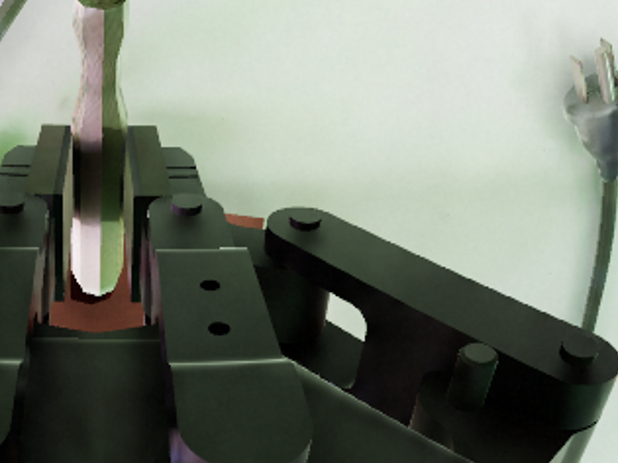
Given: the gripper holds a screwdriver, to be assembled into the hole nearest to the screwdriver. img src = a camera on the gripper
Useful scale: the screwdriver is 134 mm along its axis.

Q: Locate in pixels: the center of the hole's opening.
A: x=89, y=286
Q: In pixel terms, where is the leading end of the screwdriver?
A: x=97, y=279
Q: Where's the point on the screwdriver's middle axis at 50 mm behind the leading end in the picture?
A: x=97, y=111
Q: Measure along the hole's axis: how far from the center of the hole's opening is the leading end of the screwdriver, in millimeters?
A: 8 mm
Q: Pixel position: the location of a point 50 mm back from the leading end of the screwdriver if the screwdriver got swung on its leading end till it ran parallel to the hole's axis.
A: x=97, y=94
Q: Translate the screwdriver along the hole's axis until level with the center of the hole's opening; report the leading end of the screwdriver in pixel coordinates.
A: x=97, y=303
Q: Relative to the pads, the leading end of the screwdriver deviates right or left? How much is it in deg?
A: 0 deg
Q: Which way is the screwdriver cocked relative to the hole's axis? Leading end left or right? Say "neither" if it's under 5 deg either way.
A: neither
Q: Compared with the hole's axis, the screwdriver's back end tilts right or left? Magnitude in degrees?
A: 0 deg
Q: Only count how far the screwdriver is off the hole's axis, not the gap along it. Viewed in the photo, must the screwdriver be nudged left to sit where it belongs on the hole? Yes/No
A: Yes
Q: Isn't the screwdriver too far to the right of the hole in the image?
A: Yes
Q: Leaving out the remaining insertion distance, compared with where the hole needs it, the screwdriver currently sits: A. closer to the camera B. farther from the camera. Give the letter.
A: A
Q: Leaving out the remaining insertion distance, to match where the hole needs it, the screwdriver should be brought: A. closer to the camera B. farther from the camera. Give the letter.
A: B
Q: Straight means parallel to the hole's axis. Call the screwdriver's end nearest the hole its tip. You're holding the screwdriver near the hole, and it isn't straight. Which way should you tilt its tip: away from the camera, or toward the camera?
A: toward
